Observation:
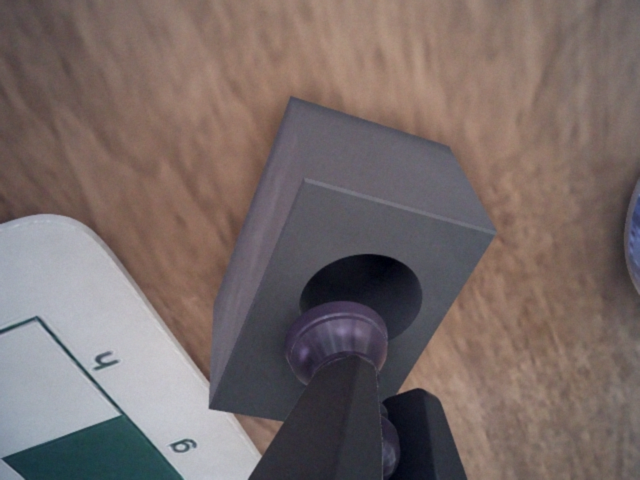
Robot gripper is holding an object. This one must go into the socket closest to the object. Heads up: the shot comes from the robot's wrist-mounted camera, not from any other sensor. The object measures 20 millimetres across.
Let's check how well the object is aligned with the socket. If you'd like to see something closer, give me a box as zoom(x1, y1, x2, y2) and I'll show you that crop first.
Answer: zoom(190, 220, 450, 480)
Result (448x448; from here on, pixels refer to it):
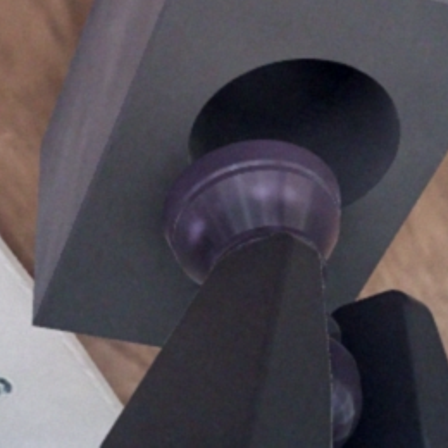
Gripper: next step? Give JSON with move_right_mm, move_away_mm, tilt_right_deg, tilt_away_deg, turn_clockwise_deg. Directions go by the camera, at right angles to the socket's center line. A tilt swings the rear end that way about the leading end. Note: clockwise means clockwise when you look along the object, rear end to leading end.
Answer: {"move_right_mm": 6.0, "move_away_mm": -7.4, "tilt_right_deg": -3, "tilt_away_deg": 2, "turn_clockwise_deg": 0}
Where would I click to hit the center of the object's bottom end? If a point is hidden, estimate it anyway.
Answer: x=251, y=209
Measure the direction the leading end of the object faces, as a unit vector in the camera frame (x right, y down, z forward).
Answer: [-0.14, -0.54, 0.83]
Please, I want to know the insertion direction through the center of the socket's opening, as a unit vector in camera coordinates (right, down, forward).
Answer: [-0.10, -0.57, 0.81]
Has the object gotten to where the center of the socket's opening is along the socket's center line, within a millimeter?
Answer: yes
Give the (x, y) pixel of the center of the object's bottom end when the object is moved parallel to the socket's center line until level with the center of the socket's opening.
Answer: x=250, y=204
